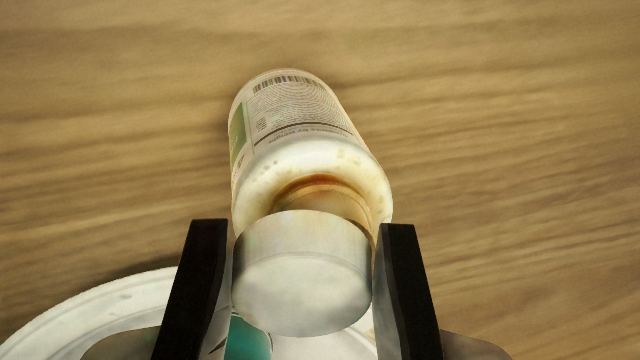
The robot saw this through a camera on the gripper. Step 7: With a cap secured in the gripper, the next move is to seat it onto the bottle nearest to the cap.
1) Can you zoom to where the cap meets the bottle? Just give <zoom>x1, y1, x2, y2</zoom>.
<zoom>120, 60, 410, 350</zoom>
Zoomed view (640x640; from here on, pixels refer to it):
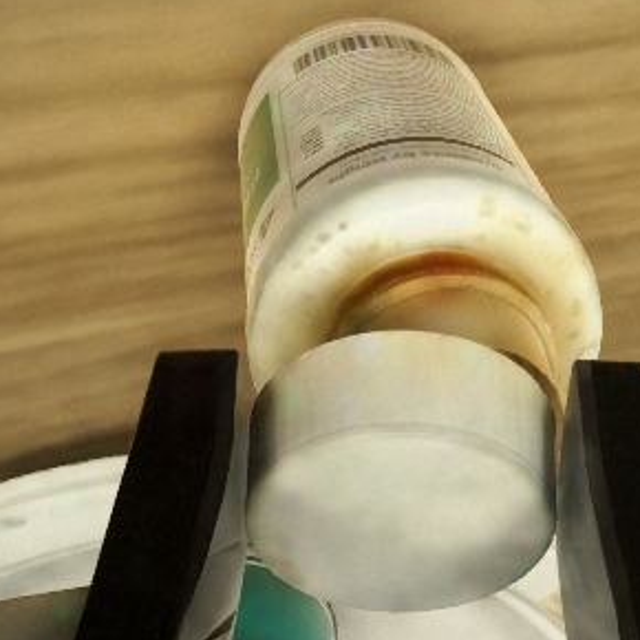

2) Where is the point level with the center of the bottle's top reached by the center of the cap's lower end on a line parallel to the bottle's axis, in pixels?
[389, 375]

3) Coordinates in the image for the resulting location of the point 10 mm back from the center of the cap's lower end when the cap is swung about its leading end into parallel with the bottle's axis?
[417, 493]

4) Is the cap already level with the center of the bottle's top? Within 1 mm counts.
No

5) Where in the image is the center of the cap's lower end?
[402, 430]

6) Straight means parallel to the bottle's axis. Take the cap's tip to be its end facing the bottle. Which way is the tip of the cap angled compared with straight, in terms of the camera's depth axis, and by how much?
Toward the camera, 15°

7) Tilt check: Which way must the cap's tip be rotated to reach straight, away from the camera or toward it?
The tip must be rotated 15° away from the camera.

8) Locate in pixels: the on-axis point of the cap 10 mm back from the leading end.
[401, 519]

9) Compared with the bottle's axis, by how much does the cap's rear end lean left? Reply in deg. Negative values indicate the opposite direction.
+11

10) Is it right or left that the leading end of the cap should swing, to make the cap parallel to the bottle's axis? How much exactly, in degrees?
Left, 11°

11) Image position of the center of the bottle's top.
[460, 439]

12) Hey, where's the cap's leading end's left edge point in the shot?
[255, 448]

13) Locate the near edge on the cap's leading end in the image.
[361, 326]

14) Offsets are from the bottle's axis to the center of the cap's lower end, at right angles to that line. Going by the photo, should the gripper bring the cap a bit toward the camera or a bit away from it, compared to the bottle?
A bit away from the camera, 9.6 mm.

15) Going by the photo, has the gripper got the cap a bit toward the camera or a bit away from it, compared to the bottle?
A bit toward the camera, 9.6 mm.

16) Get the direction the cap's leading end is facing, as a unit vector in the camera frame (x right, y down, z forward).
[-0.02, -0.68, 0.74]
